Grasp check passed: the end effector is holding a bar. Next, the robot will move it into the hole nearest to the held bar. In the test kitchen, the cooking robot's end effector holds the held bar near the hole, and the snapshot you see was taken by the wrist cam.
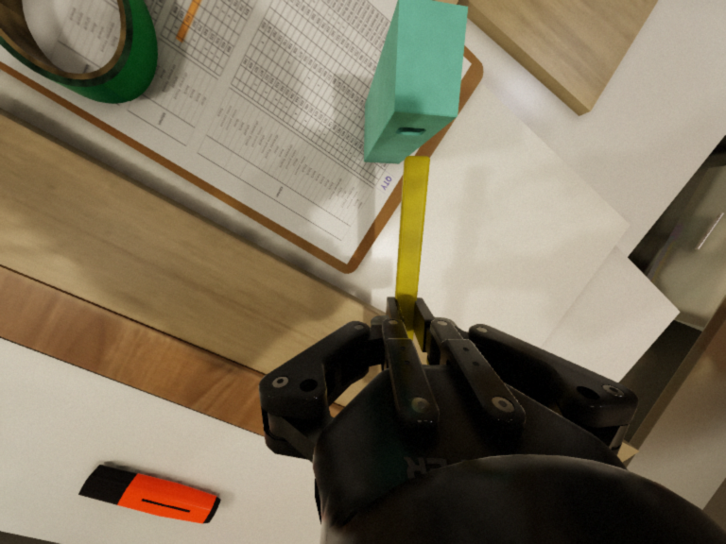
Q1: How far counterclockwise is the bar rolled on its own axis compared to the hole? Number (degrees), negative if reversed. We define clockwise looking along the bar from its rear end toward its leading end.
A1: +10
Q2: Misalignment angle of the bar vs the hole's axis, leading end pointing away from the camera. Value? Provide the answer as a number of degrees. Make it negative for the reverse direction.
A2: -3
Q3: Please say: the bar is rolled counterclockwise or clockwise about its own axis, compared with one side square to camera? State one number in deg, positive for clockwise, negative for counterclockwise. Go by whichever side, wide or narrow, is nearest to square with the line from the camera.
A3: +10
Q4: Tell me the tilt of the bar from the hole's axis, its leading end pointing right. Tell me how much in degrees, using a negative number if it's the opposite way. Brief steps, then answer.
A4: Leading end at (417, 156)
50 mm back along its center line: (410, 239)
If it were straight, that would be at (411, 239)
The difference has a component of 1.2 px left
At about 1.56 px/mm, that's 1.2 / 1.56 = 0.8 mm
Its rear end leans asin(0.8 / 50) = 1° that way, so its leading end points right
So: +1
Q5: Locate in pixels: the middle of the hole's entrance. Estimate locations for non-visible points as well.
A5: (410, 131)
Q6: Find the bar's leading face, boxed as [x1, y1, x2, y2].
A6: [404, 154, 429, 158]
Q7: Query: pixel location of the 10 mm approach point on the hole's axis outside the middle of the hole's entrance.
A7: (409, 150)
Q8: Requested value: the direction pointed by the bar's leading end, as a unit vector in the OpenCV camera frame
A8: [0.02, -0.96, -0.27]
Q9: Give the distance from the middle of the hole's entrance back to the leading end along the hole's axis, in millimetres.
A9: 13.4 mm
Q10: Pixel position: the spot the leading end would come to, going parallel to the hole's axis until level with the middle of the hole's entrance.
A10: (418, 132)
